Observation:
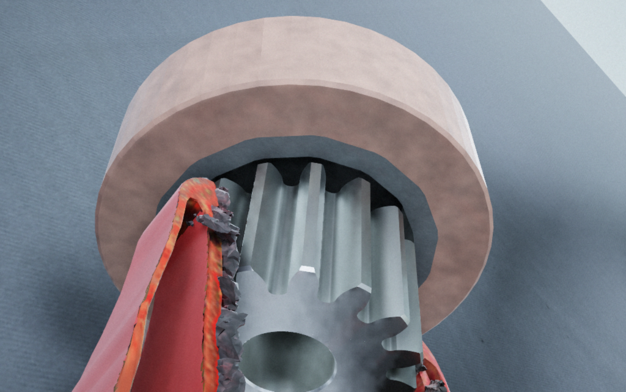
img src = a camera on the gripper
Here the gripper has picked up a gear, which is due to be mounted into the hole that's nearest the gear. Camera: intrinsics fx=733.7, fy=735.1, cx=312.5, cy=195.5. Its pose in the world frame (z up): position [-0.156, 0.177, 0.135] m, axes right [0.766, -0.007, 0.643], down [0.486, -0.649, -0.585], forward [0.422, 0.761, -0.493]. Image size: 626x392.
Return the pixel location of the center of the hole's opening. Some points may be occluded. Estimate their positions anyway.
(294, 250)

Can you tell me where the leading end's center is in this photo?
(297, 254)

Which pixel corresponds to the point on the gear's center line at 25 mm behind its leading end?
(285, 364)

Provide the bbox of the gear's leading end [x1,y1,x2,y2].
[180, 160, 414, 331]

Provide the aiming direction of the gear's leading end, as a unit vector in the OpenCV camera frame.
[0.05, -0.62, 0.78]

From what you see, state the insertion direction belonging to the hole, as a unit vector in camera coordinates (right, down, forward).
[-0.01, -0.65, 0.76]

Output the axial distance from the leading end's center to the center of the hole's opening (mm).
4.2 mm

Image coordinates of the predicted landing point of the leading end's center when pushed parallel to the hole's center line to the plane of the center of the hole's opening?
(297, 238)

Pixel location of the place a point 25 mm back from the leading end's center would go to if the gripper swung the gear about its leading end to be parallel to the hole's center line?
(295, 367)

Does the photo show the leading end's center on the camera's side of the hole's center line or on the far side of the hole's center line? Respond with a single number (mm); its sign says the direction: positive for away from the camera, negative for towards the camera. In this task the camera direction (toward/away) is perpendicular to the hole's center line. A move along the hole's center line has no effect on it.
-3.3

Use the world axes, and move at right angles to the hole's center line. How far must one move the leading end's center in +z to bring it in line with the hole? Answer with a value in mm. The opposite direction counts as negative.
-2.9

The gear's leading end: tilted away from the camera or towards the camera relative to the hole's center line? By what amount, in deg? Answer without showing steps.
Away, 2°

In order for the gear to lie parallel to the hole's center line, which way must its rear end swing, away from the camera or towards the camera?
Away

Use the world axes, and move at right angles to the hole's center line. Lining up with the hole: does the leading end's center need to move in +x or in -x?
+x

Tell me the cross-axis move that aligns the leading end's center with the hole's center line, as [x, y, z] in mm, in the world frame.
[1.7, 0.0, -2.9]

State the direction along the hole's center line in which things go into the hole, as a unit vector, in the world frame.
[0.00, 1.00, 0.00]

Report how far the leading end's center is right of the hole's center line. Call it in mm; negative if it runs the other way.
0.4

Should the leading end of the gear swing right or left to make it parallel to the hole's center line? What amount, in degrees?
Left, 4°

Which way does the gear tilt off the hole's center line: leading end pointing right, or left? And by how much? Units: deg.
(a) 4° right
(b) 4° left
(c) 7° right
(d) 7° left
a
